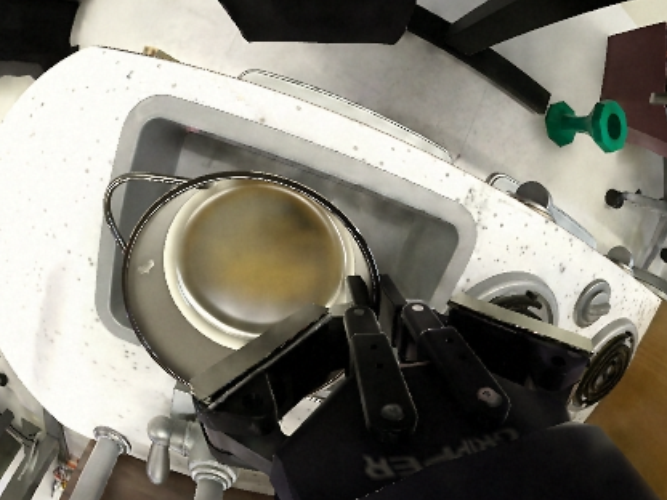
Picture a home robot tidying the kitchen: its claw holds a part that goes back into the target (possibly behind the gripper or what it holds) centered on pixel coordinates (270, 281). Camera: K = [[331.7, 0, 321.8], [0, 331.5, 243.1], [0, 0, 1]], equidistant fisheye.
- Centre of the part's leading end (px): [259, 263]
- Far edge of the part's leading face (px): [245, 329]
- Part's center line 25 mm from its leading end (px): [254, 280]
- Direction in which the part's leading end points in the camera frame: [-0.06, -0.31, 0.95]
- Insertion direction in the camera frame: [-0.07, -0.31, 0.95]
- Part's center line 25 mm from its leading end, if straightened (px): [255, 279]
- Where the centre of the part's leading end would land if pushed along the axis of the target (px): [260, 262]
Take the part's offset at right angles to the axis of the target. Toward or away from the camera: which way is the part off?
Toward the camera
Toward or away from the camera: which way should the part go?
Away from the camera
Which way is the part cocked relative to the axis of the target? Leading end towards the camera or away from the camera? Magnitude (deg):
0.3 degrees towards
